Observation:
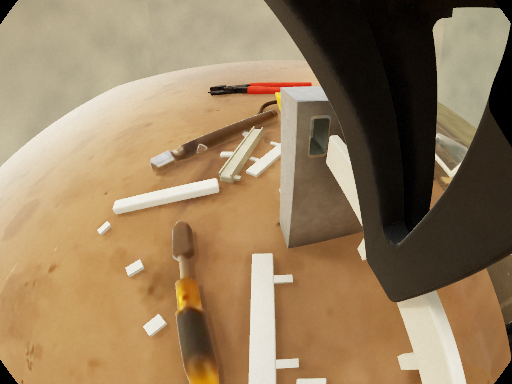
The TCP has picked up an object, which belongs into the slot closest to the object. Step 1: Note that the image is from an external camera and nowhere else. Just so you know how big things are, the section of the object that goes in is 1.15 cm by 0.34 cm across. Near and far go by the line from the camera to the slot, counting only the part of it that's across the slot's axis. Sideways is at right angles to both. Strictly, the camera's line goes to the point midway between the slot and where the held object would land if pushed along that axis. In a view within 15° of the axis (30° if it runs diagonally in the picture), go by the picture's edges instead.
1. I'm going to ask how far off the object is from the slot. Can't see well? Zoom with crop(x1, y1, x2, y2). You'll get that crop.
crop(260, 90, 360, 190)
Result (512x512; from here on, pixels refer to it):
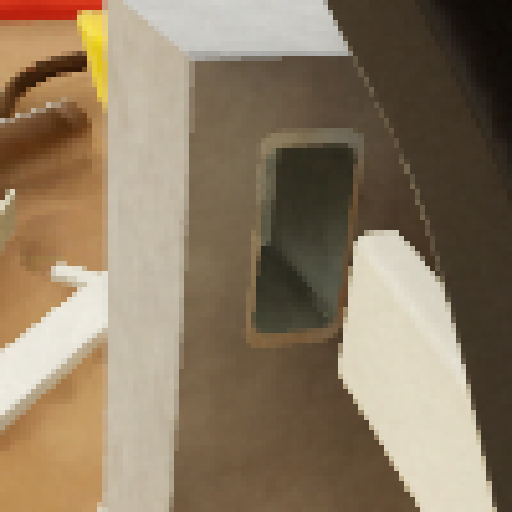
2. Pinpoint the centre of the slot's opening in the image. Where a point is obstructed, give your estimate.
(303, 242)
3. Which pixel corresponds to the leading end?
(366, 302)
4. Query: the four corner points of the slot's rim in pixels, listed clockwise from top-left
(266, 147), (358, 143), (335, 327), (251, 336)
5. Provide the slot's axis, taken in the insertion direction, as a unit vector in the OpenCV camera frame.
[-0.15, -0.64, 0.75]
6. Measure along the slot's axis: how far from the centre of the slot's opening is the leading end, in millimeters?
10 mm
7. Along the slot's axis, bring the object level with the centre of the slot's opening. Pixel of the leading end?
(309, 239)
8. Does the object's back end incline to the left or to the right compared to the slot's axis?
left
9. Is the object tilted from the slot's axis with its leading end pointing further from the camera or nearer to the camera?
nearer
